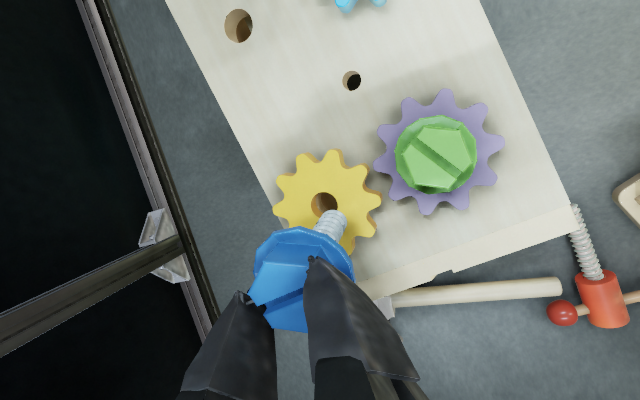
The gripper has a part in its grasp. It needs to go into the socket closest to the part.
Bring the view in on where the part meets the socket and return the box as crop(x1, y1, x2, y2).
crop(290, 170, 400, 280)
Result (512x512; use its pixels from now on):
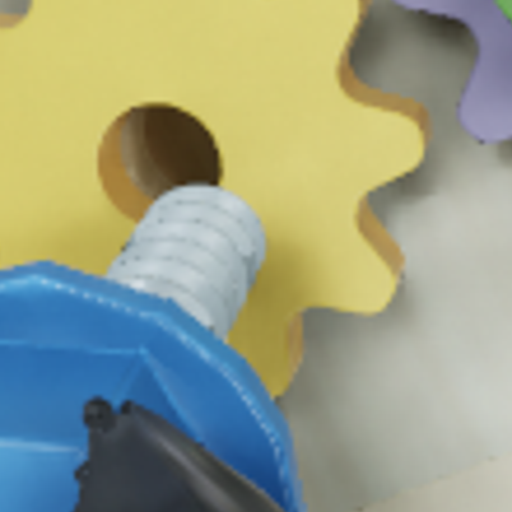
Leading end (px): (213, 235)
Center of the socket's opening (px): (158, 166)
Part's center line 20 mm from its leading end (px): (159, 331)
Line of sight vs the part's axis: 27°
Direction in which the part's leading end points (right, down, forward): [0.26, -0.34, 0.90]
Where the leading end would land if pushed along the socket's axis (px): (245, 197)
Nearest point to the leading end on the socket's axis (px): (119, 201)
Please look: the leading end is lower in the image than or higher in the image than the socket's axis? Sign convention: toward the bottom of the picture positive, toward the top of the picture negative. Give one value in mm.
2.7
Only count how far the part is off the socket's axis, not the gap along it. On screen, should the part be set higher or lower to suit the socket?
higher
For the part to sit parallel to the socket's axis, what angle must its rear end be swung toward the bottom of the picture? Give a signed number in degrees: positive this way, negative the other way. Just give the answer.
-8
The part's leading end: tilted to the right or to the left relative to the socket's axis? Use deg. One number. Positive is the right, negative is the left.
0
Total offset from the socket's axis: 9.6 mm
